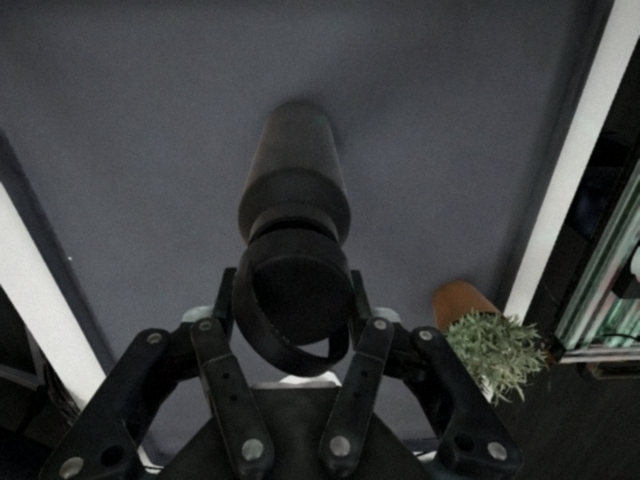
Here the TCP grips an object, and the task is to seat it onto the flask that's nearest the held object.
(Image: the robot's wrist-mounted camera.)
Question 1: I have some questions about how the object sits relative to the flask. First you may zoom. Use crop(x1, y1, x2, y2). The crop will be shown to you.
crop(170, 160, 410, 400)
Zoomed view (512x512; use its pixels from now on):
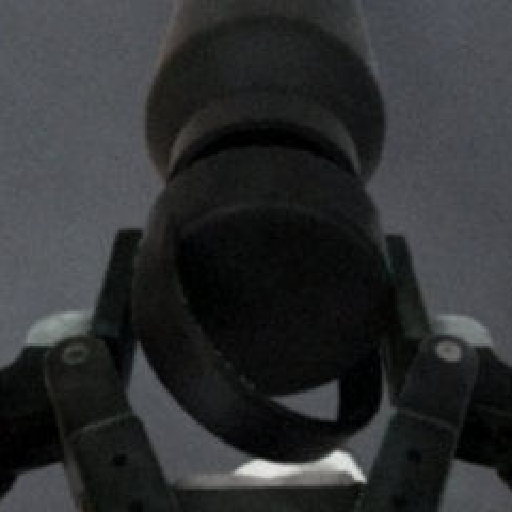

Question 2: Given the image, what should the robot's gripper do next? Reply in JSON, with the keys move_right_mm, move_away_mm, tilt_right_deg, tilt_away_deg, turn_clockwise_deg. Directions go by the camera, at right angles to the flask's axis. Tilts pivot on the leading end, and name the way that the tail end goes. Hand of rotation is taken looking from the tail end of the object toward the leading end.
{"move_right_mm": -0.4, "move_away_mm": -3.5, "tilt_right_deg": -1, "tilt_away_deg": 0, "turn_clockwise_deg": 0}
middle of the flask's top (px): [264, 205]
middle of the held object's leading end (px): [264, 247]
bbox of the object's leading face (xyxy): [143, 145, 382, 333]
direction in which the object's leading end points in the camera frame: [-0.06, -0.54, 0.84]
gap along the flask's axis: 13.3 mm
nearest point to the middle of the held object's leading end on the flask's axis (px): [263, 236]
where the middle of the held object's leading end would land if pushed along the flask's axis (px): [265, 215]
